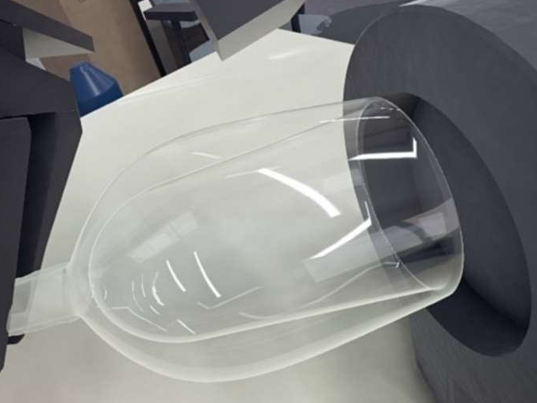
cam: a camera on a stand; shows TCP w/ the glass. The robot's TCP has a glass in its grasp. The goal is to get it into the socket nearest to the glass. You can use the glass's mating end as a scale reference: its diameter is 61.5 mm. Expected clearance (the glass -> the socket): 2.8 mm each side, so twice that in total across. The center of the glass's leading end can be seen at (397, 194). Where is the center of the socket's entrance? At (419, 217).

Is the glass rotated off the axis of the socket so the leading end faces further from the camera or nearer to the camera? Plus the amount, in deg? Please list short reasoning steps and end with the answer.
If it were straight, the glass would be seen about 69° from end-on
It's seen about 69° from end-on
Its back end leans 69 - 69 = 0°
Final answer: 0 deg

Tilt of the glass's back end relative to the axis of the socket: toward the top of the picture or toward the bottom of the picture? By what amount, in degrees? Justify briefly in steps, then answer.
Leading end at (397, 194)
50 mm back along its center line: (229, 243)
If it were straight, that would be at (229, 243)
The difference has a component of 0.3 px toward the top of the picture
At about 3.48 px/mm, that's 0.3 / 3.48 = 0.1 mm
Its back end leans asin(0.1 / 50) = 0° that way
Final answer: 0 deg

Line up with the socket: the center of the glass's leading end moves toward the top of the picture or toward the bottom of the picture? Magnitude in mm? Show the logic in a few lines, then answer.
Leading end at (397, 194), socket at (419, 217)
Gap along the axis ≈ 0.9 mm
Pushed straight in, it lands at (400, 193)
Its miss has a component of 28.7 px toward the top of the picture
Scale that way ≈ 3.76 px/mm
Offset = 28.7 / 3.76 = 7.6 mm
Final answer: down, 7.6 mm

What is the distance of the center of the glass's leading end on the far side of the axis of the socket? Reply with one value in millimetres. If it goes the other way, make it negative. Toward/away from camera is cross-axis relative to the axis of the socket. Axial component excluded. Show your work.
Leading end at (397, 194), socket at (419, 217)
Gap along the axis ≈ 0.9 mm
Pushed straight in, it lands at (400, 193)
Its miss has a component of 8.7 px further from the camera
Scale that way ≈ 1.53 px/mm
Offset = 8.7 / 1.53 = 5.7 mm
Final answer: +5.7
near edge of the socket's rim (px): (505, 201)
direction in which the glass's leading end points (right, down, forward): [0.96, -0.29, -0.06]
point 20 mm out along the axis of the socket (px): (346, 239)
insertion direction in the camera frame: [0.96, -0.29, -0.05]
